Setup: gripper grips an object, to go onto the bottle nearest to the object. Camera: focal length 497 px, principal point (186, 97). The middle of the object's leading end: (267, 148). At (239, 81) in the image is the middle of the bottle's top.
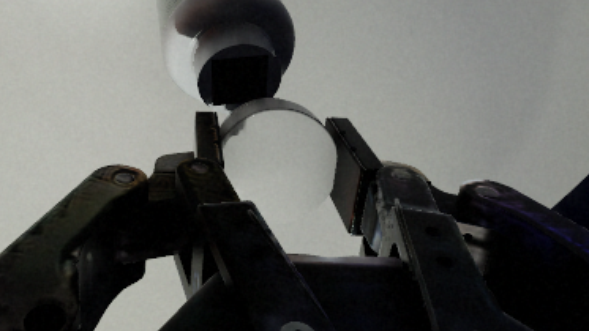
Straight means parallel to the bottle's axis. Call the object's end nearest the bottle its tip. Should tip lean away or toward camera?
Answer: toward

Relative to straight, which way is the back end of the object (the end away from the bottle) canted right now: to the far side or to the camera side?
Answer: Camera side

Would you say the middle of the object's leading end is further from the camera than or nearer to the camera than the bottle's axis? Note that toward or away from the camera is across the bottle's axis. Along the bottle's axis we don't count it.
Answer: further
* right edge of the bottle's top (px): (281, 67)
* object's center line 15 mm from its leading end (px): (275, 166)
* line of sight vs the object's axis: 24°
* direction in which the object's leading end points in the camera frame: [0.00, -0.27, 0.96]
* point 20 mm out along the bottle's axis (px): (250, 113)
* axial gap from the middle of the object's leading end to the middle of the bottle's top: 27.8 mm
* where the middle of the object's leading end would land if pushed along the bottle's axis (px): (250, 100)
